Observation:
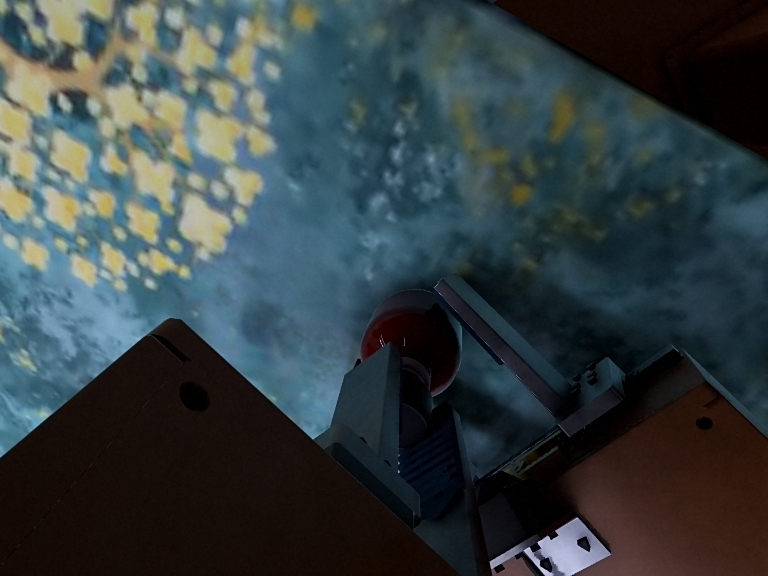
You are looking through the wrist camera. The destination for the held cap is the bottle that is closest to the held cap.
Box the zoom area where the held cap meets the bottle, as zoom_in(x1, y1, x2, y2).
zoom_in(360, 350, 460, 450)
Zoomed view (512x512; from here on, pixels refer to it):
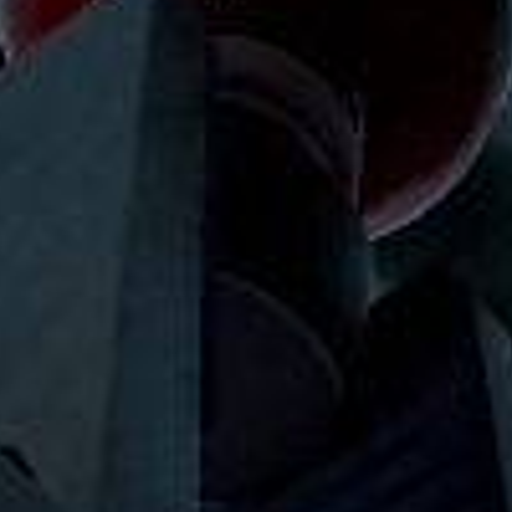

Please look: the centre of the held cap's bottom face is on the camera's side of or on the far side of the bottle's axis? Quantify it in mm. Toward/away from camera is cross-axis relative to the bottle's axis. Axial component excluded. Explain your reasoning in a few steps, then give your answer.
Leading end at [200, 248], bottle at [214, 194]
Gap along the axis ≈ 4.3 mm
Pushed straight on, it lands at [209, 215]
Its miss has a component of 21.3 px away from the camera
Scale that way ≈ 10.72 px/mm
Offset = 21.3 / 10.72 = 2.0 mm
Answer: far side, 2.0 mm

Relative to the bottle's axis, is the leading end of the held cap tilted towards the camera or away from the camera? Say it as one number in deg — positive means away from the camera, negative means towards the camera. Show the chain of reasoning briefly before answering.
If it were straight, the held cap would be seen about 37° from end-on
It's seen about 43° from end-on
Its back end leans 43 - 37 = 6° away from the camera, so its leading end points towards the camera
Answer: -6

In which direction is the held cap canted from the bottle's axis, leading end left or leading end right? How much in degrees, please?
left, 2°

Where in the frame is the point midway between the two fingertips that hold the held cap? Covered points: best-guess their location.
[216, 240]

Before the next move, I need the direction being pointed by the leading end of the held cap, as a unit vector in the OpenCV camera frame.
[0.16, -0.46, 0.87]
